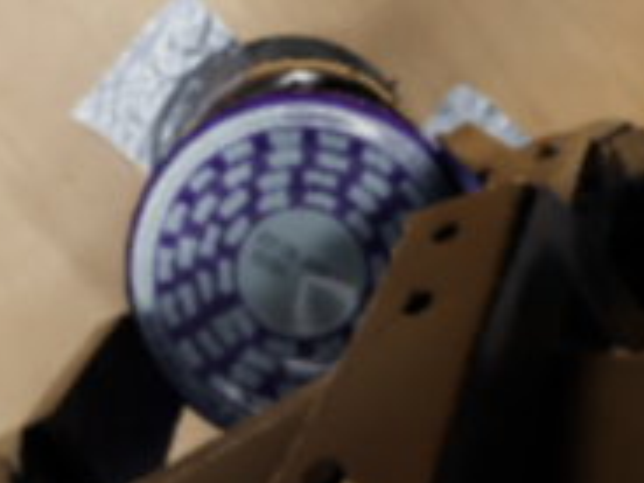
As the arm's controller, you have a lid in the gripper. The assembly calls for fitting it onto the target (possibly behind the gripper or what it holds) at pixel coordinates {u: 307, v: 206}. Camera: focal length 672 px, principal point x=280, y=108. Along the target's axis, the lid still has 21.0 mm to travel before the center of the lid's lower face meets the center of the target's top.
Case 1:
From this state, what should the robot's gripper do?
Tilt the lid's back end 7° right, pivoting on its leading end. Move the lid 2 mm right and 8 mm up in the image. Then slide it straight on.

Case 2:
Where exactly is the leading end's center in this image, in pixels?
x=303, y=263

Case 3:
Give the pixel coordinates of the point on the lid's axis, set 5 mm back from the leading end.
x=301, y=269

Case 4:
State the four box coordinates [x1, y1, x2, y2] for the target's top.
[174, 72, 440, 337]

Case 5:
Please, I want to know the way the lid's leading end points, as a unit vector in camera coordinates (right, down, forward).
[0.09, -0.02, 1.00]

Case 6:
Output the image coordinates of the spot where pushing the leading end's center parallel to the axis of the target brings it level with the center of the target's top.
x=298, y=242
